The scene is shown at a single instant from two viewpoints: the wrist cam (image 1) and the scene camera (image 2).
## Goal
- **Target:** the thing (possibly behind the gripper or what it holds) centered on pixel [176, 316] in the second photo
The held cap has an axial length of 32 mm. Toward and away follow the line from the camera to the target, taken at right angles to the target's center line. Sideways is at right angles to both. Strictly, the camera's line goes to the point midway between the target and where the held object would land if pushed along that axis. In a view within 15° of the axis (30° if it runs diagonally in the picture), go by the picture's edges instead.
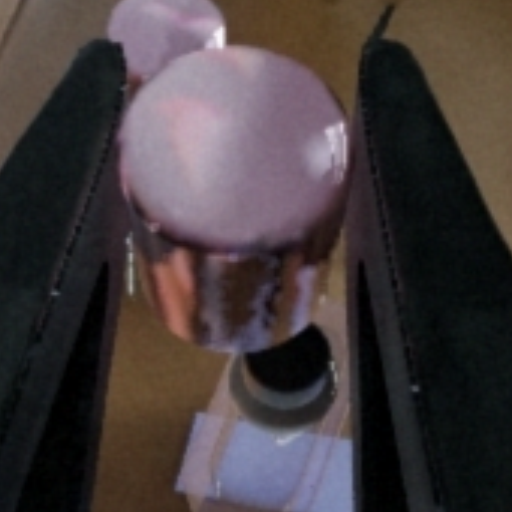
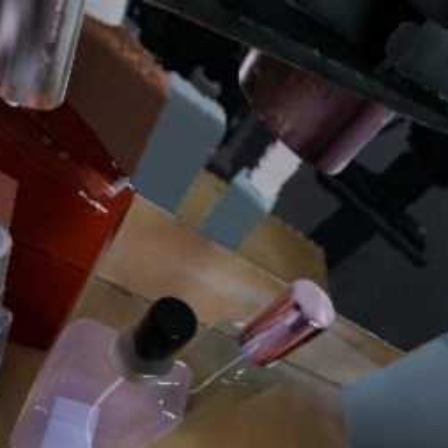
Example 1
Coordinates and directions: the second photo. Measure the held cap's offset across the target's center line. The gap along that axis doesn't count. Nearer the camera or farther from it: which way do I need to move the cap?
Nearer the camera.
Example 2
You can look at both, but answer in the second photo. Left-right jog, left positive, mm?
-5.6 mm
